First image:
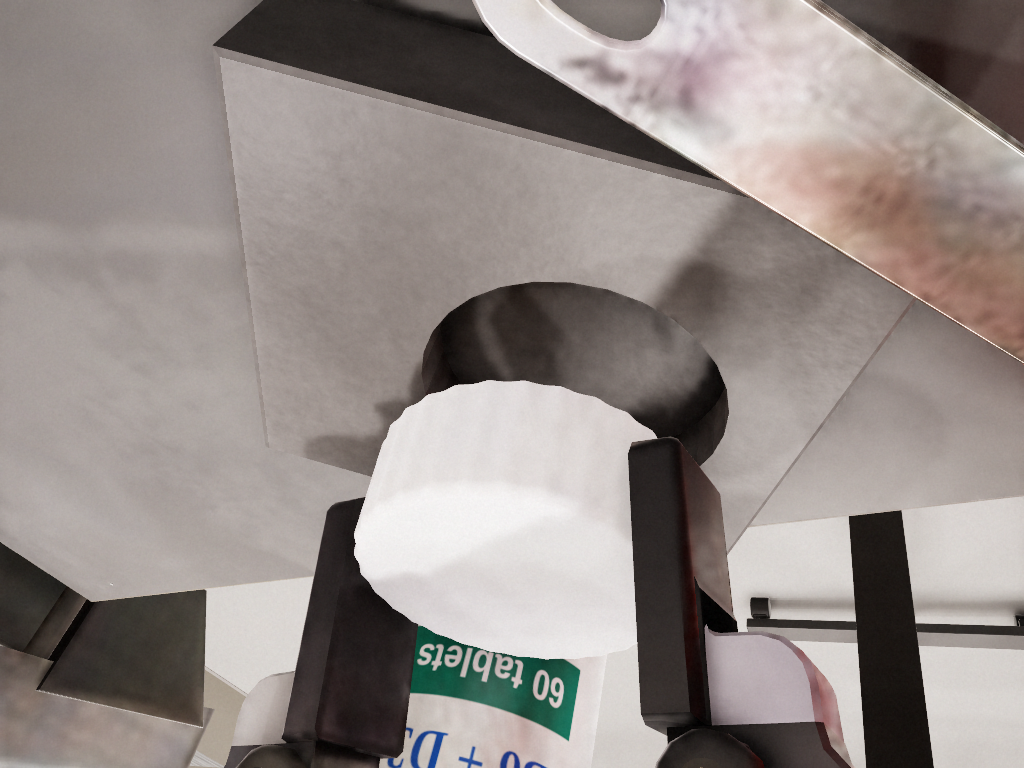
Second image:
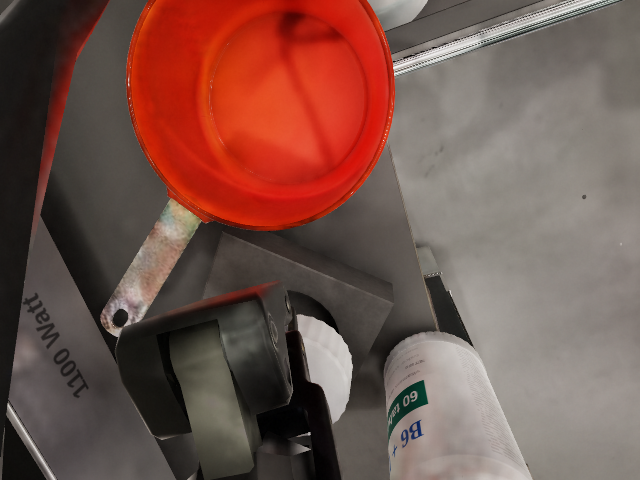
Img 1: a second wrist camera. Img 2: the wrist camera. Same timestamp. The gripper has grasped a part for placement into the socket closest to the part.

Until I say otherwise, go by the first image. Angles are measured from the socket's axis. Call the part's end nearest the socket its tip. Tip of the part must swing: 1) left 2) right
2
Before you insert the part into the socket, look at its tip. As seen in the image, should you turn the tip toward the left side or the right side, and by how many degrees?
The right side, 3 degrees
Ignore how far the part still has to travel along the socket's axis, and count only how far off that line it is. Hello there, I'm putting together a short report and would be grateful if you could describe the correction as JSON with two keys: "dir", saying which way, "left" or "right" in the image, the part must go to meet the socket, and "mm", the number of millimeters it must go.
{"dir": "right", "mm": 3}
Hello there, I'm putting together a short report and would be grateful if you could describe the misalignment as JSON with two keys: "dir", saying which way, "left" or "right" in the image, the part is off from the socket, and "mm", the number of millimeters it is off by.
{"dir": "left", "mm": 3}
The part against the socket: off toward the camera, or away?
away
